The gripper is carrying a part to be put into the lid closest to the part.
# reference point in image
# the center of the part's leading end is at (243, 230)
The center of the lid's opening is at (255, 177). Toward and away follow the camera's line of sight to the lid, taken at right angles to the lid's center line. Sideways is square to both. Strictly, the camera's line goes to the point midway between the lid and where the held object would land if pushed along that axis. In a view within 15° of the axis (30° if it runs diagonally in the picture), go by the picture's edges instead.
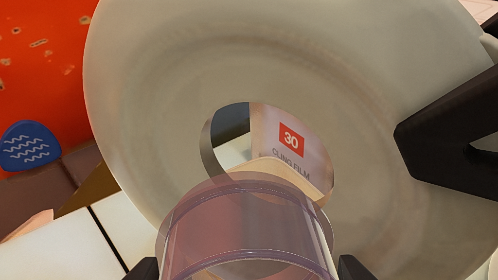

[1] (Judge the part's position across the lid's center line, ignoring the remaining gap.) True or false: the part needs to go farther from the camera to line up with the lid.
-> False
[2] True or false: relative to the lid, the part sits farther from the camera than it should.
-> True
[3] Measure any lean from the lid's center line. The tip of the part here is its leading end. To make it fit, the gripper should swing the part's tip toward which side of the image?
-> Right
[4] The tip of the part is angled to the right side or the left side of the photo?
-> It is angled to the left side.
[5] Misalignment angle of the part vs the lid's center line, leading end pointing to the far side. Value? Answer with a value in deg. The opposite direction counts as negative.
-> 15
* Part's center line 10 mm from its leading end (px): (245, 257)
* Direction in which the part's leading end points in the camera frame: [-0.06, -0.53, 0.85]
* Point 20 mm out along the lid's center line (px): (226, 223)
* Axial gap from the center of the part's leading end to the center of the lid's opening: 0.0171 m
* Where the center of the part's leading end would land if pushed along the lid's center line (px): (266, 191)
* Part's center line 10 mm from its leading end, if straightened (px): (227, 257)
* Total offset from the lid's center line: 0.0056 m
